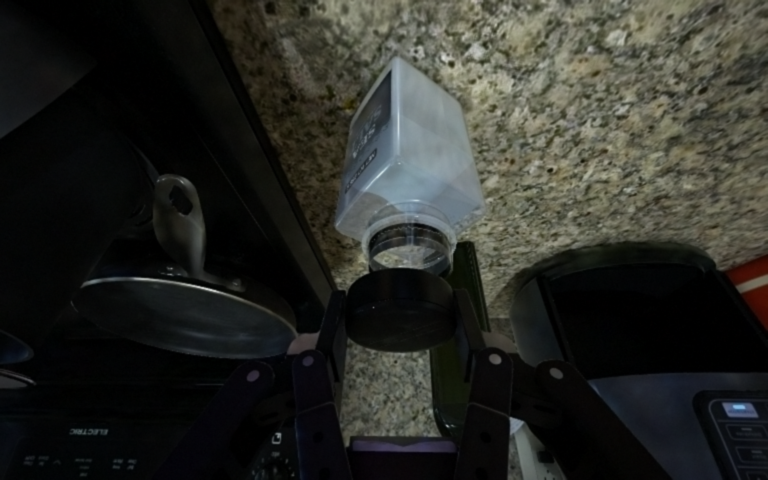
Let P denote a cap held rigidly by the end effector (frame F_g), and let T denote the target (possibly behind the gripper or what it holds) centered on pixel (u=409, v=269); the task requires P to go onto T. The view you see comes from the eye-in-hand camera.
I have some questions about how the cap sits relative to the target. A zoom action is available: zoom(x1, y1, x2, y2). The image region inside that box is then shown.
zoom(300, 170, 520, 390)
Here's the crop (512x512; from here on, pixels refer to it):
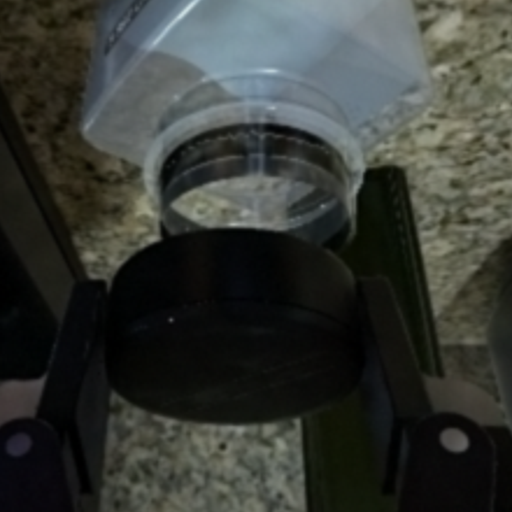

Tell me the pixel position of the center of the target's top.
(254, 232)

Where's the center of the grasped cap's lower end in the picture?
(232, 296)

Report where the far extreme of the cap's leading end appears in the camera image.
(234, 351)

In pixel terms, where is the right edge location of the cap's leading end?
(355, 294)

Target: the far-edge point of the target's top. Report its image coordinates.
(254, 279)

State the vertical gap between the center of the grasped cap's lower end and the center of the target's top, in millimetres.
18 mm

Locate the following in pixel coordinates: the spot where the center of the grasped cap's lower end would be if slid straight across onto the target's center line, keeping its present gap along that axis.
(256, 298)

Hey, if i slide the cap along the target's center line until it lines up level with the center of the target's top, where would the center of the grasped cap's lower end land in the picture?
(231, 230)

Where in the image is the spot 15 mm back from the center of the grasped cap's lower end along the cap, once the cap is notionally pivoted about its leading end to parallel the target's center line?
(232, 361)

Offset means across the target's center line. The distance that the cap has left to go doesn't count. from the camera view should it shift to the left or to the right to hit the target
to the right

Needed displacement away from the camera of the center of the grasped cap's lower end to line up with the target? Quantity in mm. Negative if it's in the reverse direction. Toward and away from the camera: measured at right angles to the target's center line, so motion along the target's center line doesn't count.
1

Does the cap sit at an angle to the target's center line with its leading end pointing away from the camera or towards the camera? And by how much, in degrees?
Away, 4 deg

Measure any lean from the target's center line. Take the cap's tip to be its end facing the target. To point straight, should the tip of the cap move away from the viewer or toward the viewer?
toward

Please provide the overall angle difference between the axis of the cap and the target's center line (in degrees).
4 deg
